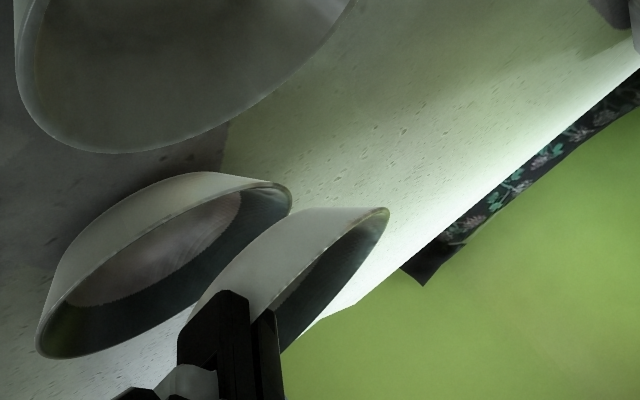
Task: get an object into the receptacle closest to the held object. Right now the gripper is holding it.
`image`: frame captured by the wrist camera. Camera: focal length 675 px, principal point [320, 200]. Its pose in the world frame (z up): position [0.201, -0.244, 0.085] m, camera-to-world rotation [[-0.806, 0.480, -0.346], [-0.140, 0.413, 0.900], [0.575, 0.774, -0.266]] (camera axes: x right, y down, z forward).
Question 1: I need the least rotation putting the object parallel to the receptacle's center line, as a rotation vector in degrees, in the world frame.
[-2, 11, 0]
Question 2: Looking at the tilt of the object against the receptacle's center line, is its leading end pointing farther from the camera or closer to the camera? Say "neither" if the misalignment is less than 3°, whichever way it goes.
neither
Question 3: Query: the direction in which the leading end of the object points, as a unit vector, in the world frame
[0.19, 0.04, -0.98]
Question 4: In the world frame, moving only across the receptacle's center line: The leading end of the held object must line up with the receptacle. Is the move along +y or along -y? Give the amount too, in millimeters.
+y, 5.5 mm
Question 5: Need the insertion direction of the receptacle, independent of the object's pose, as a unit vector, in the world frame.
[0.00, 0.00, -1.00]
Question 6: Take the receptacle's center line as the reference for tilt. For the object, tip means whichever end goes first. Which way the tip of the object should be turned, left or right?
It should be turned to the right.
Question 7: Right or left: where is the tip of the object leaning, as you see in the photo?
left
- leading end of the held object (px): [247, 273]
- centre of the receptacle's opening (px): [175, 274]
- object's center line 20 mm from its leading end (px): [293, 317]
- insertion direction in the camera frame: [-0.58, -0.77, 0.27]
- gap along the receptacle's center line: 13.6 mm
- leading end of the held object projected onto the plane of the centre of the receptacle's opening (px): [224, 239]
